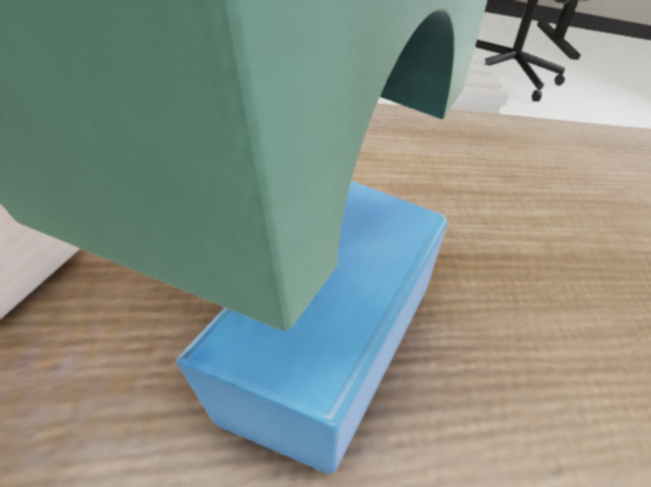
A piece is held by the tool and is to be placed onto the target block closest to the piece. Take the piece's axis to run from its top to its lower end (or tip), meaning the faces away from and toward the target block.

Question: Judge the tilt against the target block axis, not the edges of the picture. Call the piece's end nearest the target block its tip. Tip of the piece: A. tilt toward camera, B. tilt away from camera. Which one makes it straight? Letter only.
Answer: A
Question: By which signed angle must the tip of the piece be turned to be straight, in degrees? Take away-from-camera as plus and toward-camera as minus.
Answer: -2°
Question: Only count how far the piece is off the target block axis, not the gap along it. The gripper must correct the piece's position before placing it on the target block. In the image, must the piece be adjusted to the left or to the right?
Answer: To the right
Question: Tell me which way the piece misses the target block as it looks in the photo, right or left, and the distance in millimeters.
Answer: Left, 4.5 millimeters
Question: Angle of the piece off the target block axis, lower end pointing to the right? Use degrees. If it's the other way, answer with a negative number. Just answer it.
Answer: 1
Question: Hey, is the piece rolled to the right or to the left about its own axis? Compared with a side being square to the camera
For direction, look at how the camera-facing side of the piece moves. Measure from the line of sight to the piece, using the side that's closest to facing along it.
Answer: left
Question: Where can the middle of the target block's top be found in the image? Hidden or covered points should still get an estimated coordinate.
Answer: [341, 270]
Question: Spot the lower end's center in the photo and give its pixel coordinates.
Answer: [310, 137]
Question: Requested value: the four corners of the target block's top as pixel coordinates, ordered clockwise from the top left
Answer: [345, 175], [449, 215], [334, 430], [168, 358]
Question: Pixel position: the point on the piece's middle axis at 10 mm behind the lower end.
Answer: [304, 60]
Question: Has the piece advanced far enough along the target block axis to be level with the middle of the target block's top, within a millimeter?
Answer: no
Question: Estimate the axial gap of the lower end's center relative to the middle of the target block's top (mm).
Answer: 27.9
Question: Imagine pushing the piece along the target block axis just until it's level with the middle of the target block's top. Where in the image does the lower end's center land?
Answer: [318, 269]
